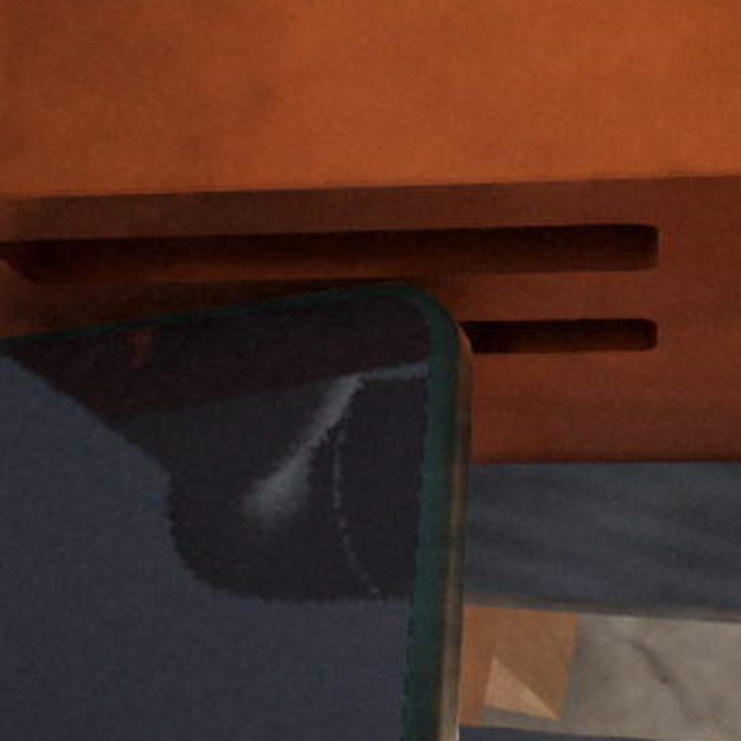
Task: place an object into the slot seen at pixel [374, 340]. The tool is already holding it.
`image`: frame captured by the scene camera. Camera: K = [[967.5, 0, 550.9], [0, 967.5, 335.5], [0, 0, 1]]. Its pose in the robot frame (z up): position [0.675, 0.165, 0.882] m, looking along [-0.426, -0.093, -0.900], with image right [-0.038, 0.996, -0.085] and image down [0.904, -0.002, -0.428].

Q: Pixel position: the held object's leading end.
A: [192, 324]
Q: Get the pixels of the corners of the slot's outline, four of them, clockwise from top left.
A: [84, 328], [657, 317], [656, 351], [121, 360]
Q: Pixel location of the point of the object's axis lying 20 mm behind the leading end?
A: [162, 457]
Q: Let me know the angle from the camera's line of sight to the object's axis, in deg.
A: 61
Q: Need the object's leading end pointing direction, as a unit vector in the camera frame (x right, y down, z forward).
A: [0.00, -0.86, 0.52]
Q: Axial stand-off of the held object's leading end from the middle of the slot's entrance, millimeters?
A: 1.8 mm
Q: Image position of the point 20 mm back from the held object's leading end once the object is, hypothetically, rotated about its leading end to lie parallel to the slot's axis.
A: [165, 463]
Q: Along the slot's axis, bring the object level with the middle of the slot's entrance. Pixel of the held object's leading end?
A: [195, 312]
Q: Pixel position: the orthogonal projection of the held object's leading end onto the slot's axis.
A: [372, 351]
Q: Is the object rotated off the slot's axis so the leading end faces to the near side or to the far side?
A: Far side
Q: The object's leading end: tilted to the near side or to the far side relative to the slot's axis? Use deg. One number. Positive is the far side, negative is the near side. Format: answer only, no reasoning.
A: 6
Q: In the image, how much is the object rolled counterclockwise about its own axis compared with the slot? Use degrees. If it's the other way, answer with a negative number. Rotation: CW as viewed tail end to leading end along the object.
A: 9
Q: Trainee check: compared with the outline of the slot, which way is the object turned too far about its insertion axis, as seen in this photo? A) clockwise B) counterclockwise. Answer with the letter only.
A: B
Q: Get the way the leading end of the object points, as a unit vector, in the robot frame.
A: [-0.99, -0.05, -0.10]
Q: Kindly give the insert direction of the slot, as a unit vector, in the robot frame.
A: [-1.00, -0.02, 0.00]
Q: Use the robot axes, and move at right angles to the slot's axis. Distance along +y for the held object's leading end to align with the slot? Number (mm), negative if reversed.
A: 22.8
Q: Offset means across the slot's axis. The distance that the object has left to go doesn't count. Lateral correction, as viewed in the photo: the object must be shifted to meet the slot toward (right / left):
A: Right
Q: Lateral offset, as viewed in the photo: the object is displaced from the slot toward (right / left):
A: Left
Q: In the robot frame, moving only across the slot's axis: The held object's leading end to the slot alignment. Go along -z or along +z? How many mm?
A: 10.0 mm -z
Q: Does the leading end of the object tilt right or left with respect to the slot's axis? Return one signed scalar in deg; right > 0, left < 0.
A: 1
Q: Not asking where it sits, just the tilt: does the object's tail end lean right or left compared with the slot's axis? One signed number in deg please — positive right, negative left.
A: -1
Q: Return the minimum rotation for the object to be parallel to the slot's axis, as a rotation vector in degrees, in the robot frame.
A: [0, 6, -1]
